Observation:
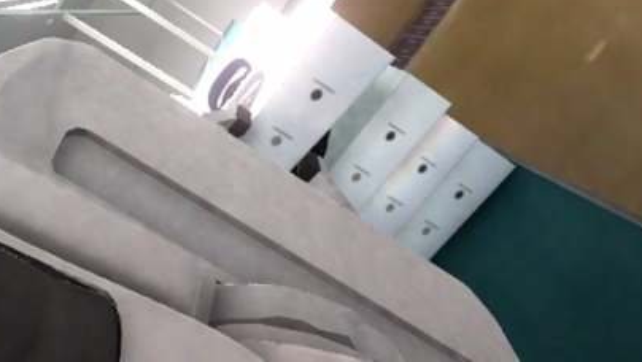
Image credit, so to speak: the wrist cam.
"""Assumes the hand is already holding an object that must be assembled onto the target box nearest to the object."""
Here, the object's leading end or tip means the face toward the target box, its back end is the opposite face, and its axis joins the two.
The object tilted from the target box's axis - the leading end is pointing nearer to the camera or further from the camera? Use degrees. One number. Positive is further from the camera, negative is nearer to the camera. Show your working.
If it were straight, the object would be seen about 69° from end-on
It's seen about 68° from end-on
Its back end leans 69 - 68 = 1° nearer to the camera, so its leading end points further from the camera
=> 1

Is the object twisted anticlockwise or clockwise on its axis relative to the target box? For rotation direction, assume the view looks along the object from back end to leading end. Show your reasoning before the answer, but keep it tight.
Across its leading end, its midline runs from (214, 211) to (366, 36)
Matched to the target box, that would run from (213, 224) to (358, 33)
So it's rolled about 9° clockwise
=> clockwise

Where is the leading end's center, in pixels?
(280, 135)

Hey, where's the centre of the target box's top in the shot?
(303, 150)

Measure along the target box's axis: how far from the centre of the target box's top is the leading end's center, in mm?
27.8 mm

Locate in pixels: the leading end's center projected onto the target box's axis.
(272, 130)

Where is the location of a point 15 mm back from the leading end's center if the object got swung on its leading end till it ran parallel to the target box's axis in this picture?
(261, 123)

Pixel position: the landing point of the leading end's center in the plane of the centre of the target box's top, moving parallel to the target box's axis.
(314, 156)
